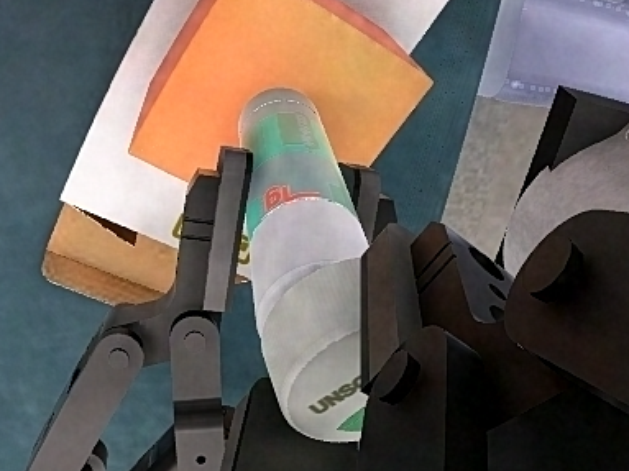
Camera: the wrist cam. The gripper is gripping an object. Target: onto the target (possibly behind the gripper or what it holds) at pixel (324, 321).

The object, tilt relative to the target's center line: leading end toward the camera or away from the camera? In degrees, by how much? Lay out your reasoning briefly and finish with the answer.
Leading end at (349, 327)
10 mm back along its center line: (368, 369)
If it were straight, that would be at (360, 366)
The difference has a component of 5.4 px away from the camera
At about 4.31 px/mm, that's 5.4 / 4.31 = 1.3 mm
Its back end leans asin(1.3 / 10) = 7° that way, so its leading end points toward the camera
So: Toward, 7°

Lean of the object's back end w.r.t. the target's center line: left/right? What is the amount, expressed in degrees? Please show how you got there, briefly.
Leading end at (349, 327)
10 mm back along its center line: (368, 369)
If it were straight, that would be at (360, 366)
The difference has a component of 6.9 px right
At about 6.11 px/mm, that's 6.9 / 6.11 = 1.1 mm
Its back end leans asin(1.1 / 10) = 6° that way, so its leading end points left
So: Right, 6°

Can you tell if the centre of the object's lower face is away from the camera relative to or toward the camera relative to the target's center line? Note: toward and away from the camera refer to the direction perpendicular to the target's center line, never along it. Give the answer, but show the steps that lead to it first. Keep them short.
Leading end at (349, 327), target at (324, 321)
Gap along the axis ≈ 4.2 mm
Pushed straight on, it lands at (345, 312)
Its miss has a component of 4.0 px toward the camera
Scale that way ≈ 4.25 px/mm
Offset = 4.0 / 4.25 = 0.9 mm
So: Toward

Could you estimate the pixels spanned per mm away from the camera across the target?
4.2

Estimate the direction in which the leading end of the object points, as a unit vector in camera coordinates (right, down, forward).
[-0.31, -0.68, 0.67]
